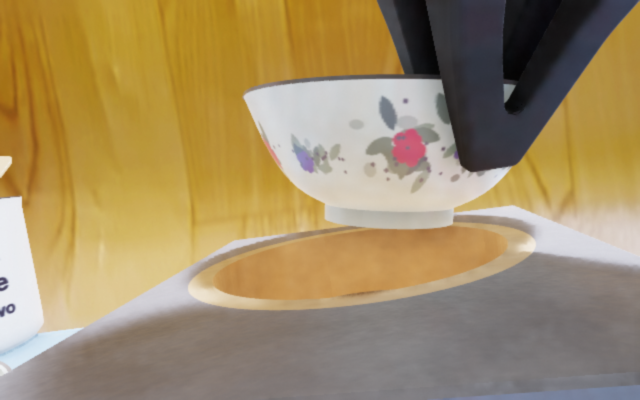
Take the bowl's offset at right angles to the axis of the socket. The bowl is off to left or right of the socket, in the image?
Right

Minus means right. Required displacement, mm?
10.5 mm

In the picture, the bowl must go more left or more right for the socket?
More left

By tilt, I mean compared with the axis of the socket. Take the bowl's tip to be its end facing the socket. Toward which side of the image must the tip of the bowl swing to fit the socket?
Right

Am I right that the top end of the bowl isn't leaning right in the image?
No

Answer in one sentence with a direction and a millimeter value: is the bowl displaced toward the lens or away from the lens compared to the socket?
It is displaced 20.0 mm away from the lens.

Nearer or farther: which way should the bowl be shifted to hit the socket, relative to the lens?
Nearer
